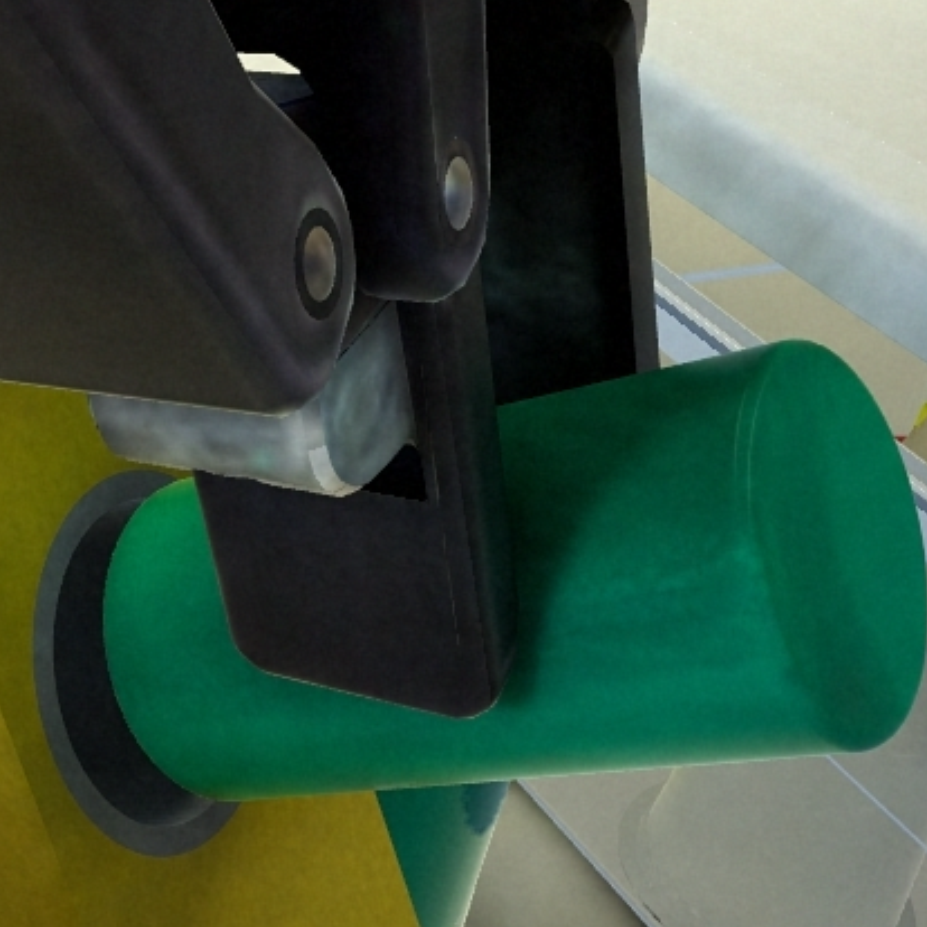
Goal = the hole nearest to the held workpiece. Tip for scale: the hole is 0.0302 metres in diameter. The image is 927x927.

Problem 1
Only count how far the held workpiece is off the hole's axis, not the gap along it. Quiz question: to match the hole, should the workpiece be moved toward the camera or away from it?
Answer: Toward it
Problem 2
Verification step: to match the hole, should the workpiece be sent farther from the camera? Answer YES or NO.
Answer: NO
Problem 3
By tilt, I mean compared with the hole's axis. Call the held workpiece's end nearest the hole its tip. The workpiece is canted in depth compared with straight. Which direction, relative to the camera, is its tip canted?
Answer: Away from the camera
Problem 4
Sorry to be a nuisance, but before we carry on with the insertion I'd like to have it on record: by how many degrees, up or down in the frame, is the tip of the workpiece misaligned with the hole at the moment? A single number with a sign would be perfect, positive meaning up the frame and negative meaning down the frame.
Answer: -3°
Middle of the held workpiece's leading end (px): (210, 639)
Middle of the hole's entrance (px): (160, 661)
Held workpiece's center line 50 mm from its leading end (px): (720, 559)
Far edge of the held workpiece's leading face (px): (309, 630)
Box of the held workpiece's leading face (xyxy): [97, 479, 311, 801]
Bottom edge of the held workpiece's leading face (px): (230, 801)
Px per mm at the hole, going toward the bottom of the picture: 10.9
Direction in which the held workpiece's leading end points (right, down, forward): [-0.71, 0.16, 0.69]
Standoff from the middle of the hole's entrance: 5.0 mm
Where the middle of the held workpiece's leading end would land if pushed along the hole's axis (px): (166, 643)
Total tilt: 5 degrees
